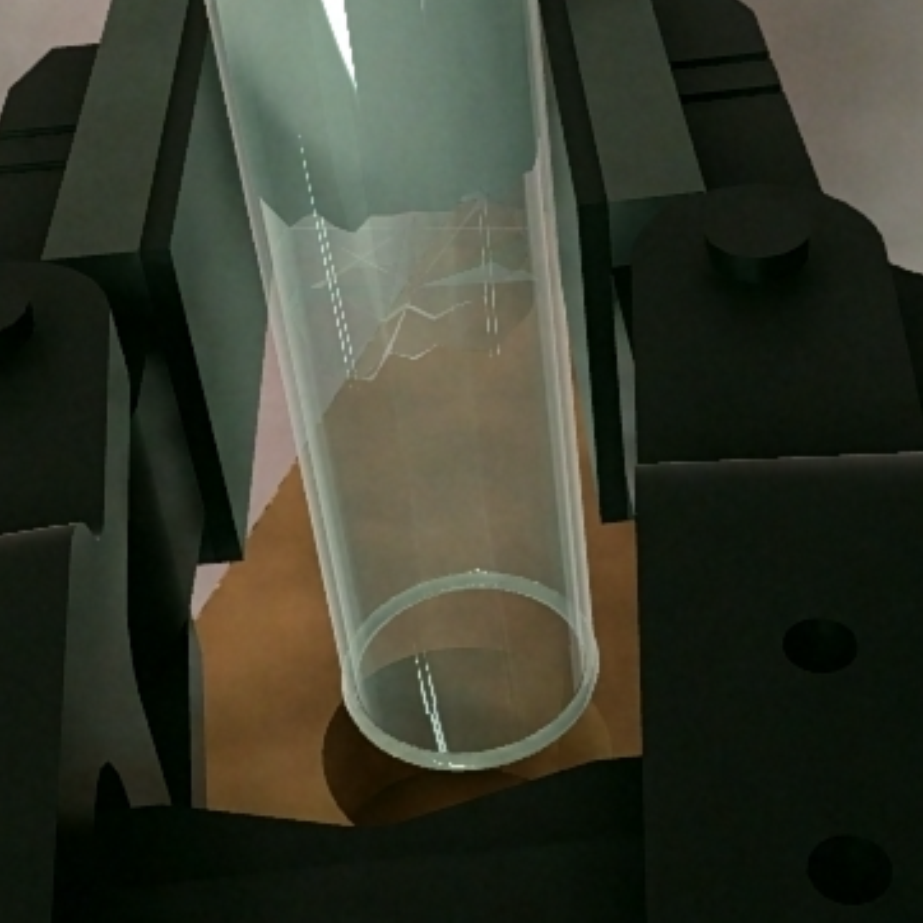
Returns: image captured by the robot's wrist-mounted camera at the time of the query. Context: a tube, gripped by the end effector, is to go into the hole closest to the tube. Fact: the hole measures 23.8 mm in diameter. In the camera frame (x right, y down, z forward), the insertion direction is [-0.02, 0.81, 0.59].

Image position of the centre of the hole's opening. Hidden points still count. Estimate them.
(467, 750)
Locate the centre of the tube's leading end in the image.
(470, 673)
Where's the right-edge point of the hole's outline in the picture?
(612, 752)
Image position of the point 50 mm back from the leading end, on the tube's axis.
(394, 144)
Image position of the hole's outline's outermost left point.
(322, 748)
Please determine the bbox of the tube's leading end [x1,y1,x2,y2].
[342, 583, 599, 773]
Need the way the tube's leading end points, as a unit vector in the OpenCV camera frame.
[0.09, 0.79, 0.61]
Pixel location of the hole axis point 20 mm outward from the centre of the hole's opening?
(470, 569)
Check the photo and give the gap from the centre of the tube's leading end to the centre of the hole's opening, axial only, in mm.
6.9 mm
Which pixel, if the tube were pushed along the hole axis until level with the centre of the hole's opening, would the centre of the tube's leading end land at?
(469, 732)
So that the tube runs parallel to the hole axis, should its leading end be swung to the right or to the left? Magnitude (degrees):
left, 6°
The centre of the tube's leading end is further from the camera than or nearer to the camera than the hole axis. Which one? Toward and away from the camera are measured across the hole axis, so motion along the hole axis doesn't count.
further
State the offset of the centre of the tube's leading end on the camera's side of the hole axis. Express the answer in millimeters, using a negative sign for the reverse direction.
-1.9
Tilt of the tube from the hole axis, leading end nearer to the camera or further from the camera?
further
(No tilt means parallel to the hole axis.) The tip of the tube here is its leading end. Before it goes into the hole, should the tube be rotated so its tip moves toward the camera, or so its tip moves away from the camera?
It should be rotated so its tip moves toward the camera.
